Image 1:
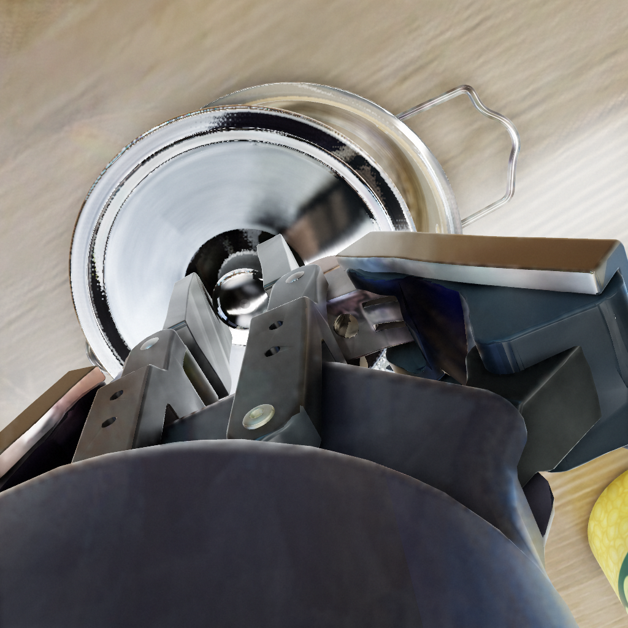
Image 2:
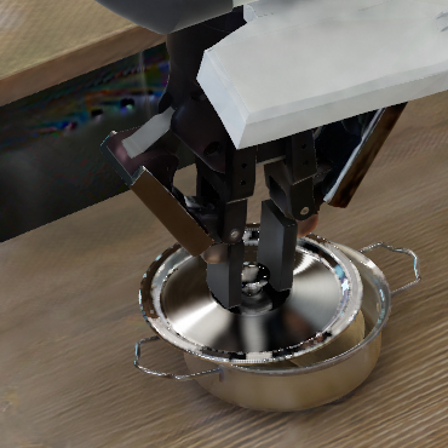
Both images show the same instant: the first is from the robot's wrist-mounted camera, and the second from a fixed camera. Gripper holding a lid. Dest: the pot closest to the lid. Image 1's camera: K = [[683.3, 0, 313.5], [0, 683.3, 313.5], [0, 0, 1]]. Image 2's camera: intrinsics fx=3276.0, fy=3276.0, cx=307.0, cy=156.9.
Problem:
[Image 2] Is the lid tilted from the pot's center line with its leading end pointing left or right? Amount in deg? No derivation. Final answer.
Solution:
1 degree left

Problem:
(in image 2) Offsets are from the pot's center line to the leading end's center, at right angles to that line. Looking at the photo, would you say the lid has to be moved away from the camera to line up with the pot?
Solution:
Yes

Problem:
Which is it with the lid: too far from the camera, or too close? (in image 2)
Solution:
Too close to the camera, 5.2 mm.

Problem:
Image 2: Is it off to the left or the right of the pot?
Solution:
left

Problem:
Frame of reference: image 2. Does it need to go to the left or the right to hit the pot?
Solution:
right

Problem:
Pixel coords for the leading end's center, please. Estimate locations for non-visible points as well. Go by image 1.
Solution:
(248, 284)

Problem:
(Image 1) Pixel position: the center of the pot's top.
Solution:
(293, 260)

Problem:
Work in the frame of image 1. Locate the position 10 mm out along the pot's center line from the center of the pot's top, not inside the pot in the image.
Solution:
(293, 271)

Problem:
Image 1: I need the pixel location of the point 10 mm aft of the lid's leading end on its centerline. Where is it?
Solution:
(246, 297)

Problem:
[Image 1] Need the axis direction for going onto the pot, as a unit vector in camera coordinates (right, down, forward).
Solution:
[-0.02, -0.37, 0.93]

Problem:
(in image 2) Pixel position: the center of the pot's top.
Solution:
(280, 300)

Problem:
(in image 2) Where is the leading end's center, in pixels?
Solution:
(251, 297)

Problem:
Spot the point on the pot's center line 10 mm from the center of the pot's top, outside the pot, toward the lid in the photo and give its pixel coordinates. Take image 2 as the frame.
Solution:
(279, 282)

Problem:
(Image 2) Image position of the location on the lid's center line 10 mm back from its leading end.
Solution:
(250, 279)

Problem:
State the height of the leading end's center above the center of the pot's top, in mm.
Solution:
6.7

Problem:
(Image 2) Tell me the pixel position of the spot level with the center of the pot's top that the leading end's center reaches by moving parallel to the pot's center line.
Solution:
(251, 309)

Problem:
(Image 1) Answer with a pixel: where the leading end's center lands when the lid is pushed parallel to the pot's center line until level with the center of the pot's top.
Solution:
(249, 277)

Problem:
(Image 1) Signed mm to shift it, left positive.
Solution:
-12.1 mm

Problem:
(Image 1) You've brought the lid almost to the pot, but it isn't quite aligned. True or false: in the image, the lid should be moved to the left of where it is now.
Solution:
False
